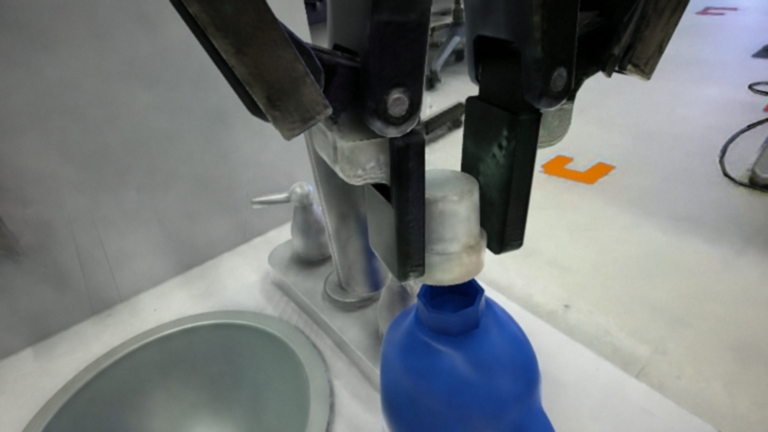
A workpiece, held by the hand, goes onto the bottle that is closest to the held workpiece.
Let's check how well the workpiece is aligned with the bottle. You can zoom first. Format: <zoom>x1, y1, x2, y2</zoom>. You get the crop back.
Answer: <zoom>320, 120, 580, 380</zoom>
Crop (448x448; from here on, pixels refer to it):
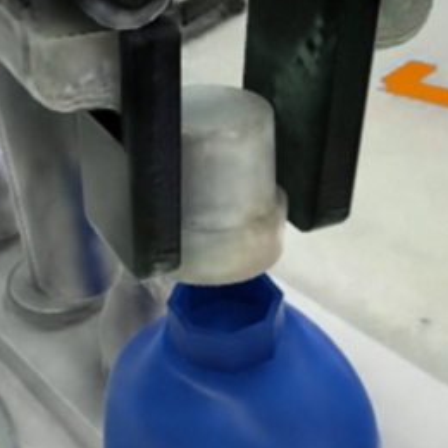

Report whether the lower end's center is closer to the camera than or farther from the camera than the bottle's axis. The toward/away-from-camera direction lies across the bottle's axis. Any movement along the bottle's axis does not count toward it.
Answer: Closer

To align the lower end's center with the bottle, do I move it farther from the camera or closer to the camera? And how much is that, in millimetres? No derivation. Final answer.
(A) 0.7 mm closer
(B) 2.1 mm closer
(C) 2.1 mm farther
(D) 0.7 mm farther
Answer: C

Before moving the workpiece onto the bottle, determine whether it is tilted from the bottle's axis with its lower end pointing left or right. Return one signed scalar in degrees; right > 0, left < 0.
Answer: -6

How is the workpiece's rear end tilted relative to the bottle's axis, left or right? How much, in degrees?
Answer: 6 degrees right

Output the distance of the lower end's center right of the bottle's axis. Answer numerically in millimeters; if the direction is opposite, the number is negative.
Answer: -2.5

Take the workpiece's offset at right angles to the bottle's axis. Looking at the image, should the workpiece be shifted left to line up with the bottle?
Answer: No

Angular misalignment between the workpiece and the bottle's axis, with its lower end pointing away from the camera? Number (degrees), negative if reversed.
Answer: -6
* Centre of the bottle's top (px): (224, 297)
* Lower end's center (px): (204, 242)
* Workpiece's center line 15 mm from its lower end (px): (208, 158)
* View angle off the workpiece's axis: 58 degrees
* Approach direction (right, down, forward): [0.13, 0.83, 0.54]
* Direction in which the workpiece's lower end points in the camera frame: [0.02, 0.89, 0.46]
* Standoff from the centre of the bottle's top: 13.9 mm
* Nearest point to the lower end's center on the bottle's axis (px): (219, 233)
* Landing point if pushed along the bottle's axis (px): (210, 306)
